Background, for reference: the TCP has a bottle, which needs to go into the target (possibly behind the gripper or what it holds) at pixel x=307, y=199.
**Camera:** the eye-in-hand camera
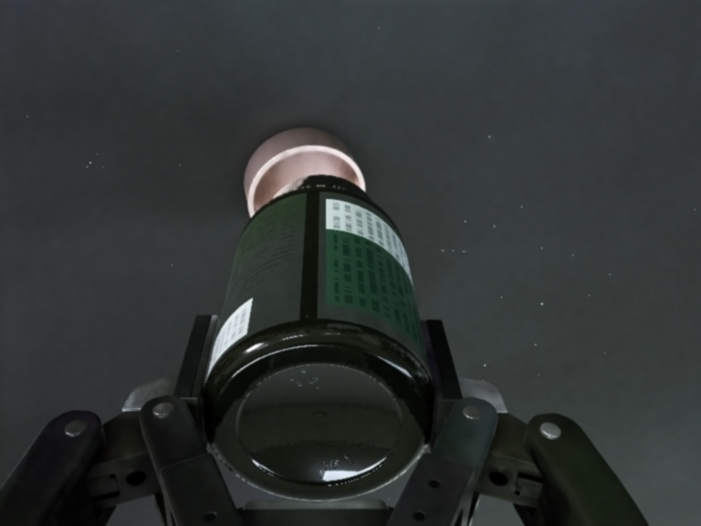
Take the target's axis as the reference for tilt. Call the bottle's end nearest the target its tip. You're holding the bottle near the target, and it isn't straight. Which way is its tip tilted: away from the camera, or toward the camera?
away

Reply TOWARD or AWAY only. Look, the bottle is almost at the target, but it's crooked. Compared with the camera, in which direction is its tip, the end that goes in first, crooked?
AWAY

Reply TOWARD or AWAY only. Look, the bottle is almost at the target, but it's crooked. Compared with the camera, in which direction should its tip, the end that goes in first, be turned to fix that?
TOWARD

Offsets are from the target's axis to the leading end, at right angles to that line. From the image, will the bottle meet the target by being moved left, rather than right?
Yes

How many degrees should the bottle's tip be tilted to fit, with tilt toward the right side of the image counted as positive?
-10°

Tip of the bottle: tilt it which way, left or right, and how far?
10° to the left

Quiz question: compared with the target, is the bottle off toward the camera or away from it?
Toward it

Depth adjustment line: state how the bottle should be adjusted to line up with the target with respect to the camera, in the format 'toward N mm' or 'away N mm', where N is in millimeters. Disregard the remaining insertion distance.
away 3.4 mm
